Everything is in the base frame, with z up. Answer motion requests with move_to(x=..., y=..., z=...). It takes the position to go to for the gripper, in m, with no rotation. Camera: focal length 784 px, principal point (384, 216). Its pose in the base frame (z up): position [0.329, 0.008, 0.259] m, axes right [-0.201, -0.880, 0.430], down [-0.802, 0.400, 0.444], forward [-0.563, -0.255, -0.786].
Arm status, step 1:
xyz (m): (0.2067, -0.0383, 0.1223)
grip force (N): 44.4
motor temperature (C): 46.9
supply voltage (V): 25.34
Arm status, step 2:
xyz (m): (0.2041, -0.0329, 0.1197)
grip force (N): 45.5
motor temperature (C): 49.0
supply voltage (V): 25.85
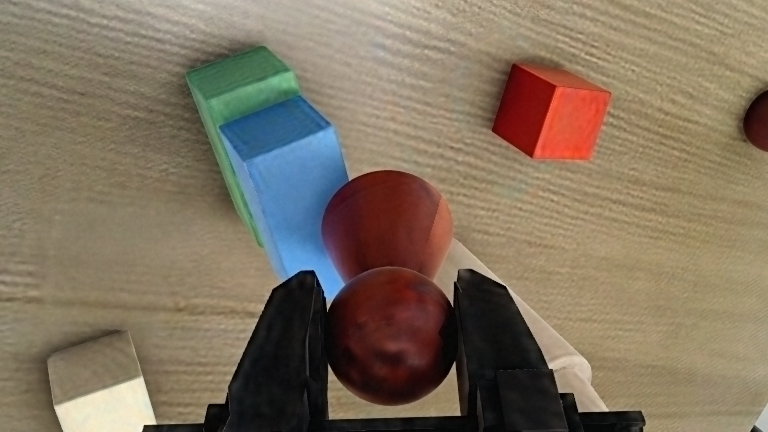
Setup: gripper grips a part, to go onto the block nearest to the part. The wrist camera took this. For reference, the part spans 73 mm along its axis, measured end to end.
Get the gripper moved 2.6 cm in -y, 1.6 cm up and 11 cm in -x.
move_to(x=0.0941, y=-0.0589, z=0.1357)

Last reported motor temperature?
49.0 C

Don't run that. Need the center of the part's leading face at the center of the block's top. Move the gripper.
move_to(x=0.2073, y=-0.0153, z=0.1072)

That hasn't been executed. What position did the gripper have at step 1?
(0.2067, -0.0383, 0.1223)
